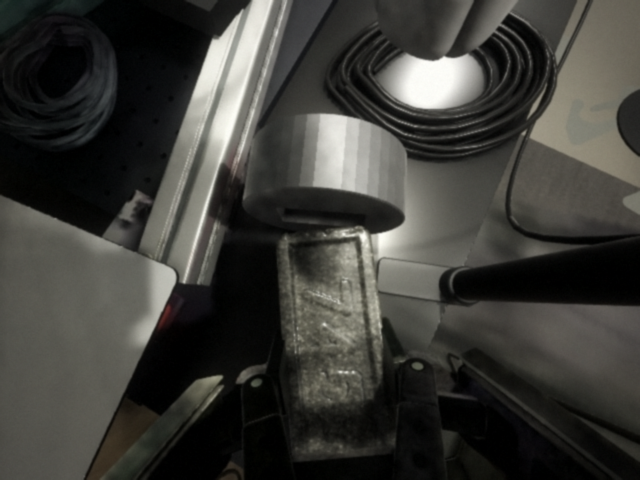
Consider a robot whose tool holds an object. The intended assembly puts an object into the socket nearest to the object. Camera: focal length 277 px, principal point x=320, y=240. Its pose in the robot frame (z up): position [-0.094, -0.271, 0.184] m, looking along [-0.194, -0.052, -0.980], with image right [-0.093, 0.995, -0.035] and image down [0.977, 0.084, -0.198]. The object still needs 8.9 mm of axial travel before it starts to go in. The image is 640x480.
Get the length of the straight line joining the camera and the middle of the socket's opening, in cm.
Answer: 16.3 cm

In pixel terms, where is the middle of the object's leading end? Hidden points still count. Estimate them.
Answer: x=322, y=232

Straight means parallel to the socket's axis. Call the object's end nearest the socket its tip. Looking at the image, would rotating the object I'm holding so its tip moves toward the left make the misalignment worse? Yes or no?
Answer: Yes

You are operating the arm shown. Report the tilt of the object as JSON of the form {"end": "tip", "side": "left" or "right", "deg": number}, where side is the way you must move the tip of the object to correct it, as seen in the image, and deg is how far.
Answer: {"end": "tip", "side": "right", "deg": 11}

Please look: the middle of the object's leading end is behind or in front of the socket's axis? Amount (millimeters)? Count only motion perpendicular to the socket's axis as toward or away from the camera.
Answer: In front, 2.1 mm

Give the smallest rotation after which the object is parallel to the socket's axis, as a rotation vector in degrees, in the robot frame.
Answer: [0, 0, -11]

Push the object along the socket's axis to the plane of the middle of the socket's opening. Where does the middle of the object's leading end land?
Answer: x=323, y=217

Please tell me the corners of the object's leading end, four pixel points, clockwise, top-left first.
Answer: x=279, y=231, x=362, y=222, x=358, y=233, x=288, y=241

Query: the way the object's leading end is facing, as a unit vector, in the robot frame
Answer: [-0.98, -0.20, 0.00]

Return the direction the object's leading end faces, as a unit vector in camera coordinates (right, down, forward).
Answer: [-0.10, -0.97, 0.20]

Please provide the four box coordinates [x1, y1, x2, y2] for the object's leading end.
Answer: [279, 222, 362, 241]

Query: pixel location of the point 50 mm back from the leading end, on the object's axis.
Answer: x=332, y=322

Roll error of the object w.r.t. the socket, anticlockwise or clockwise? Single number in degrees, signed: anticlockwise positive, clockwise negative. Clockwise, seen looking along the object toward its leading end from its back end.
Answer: 1

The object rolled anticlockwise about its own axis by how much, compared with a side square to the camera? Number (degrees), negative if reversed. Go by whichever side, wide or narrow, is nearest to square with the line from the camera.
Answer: 1

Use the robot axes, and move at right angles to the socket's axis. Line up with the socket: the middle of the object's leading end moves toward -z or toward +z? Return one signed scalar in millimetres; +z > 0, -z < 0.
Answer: -2.0

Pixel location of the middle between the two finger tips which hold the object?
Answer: x=333, y=335

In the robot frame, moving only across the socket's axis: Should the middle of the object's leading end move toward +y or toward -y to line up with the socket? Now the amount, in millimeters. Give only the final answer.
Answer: -y, 0.5 mm

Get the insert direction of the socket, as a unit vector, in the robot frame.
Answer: [-1.00, 0.00, 0.00]

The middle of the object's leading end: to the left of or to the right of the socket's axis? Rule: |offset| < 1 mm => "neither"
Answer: neither
